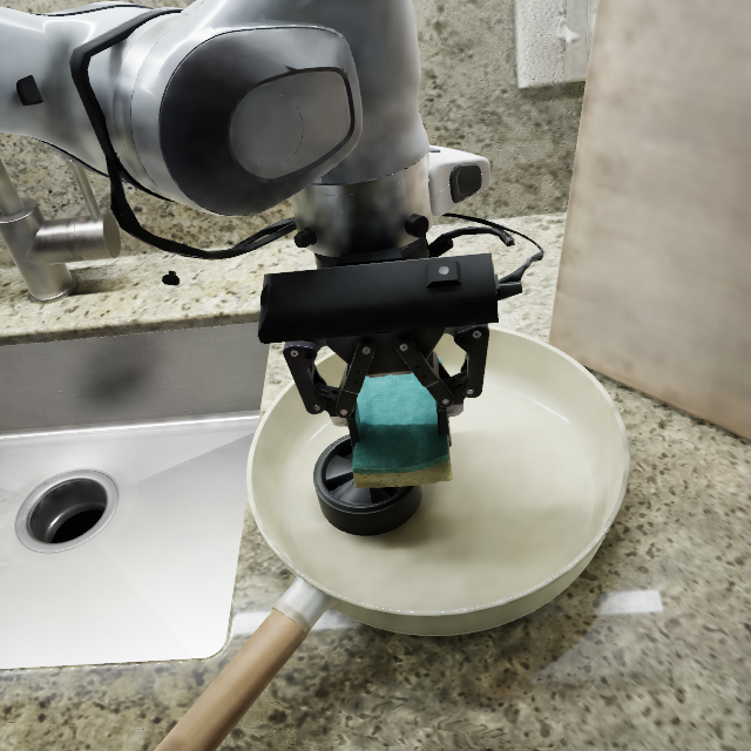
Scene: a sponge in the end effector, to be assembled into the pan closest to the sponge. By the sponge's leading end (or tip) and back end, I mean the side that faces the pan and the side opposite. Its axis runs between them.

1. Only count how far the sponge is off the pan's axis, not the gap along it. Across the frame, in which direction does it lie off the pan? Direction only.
left
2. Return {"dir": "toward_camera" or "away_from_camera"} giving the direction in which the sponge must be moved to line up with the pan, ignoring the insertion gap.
{"dir": "toward_camera"}
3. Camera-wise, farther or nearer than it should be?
Farther
